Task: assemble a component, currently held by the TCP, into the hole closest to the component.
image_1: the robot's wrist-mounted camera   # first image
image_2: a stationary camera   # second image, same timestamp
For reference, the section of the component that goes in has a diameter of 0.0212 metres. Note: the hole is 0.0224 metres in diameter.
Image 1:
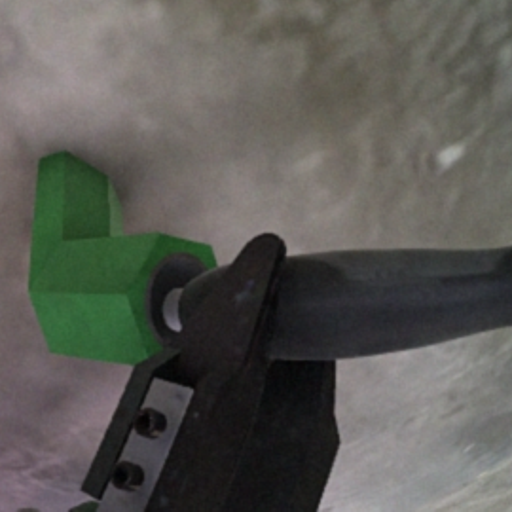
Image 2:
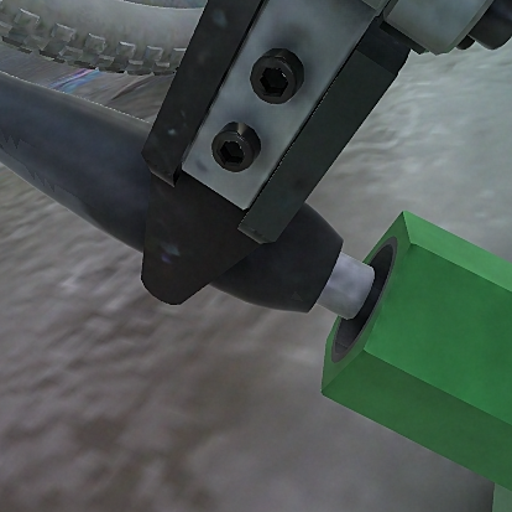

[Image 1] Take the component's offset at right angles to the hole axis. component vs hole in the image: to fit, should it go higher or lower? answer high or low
high
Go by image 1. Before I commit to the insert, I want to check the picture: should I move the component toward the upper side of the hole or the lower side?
Move it toward the upper side in the picture.
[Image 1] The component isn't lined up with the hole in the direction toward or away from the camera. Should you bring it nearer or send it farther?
Farther
